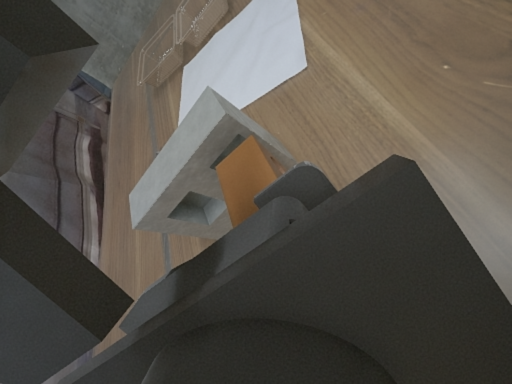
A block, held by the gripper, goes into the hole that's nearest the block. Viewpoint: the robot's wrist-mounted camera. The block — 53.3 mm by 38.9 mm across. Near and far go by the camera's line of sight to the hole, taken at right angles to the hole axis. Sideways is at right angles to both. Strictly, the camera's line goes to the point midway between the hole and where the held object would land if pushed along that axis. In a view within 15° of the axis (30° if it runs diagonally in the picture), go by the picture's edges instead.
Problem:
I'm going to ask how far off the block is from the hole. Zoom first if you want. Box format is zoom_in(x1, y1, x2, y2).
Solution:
zoom_in(160, 80, 310, 230)
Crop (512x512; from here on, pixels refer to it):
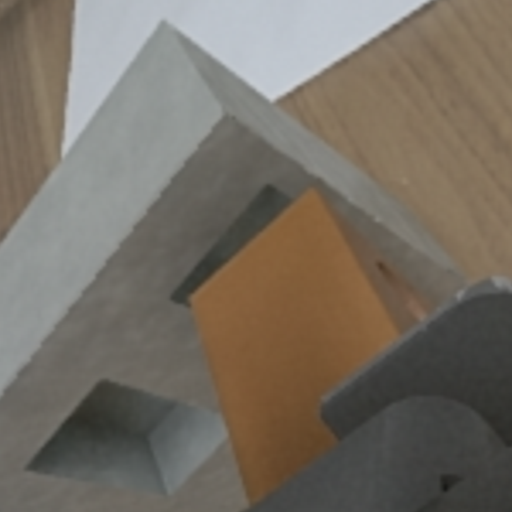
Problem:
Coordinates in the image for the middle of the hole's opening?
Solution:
(288, 280)
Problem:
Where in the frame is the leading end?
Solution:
(318, 301)
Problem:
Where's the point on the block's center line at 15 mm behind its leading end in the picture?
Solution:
(337, 339)
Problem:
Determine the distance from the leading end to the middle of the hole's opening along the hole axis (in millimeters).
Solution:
20
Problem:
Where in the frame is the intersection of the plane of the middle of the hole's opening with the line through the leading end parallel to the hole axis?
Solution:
(287, 251)
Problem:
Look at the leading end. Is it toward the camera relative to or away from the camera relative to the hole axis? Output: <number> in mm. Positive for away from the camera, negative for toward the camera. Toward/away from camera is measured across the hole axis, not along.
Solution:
-9
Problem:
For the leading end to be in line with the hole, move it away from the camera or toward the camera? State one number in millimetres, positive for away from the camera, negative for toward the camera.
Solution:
+9
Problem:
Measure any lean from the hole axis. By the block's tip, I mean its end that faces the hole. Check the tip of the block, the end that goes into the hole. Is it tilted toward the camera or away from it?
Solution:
Away from it
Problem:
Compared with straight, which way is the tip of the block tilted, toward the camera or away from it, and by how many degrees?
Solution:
Away from the camera, 8°
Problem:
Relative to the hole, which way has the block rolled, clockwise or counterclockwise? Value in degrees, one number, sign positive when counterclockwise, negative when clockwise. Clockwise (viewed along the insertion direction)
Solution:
-7
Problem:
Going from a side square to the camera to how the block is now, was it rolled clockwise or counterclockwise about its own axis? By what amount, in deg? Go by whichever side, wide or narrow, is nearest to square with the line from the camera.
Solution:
18° counterclockwise
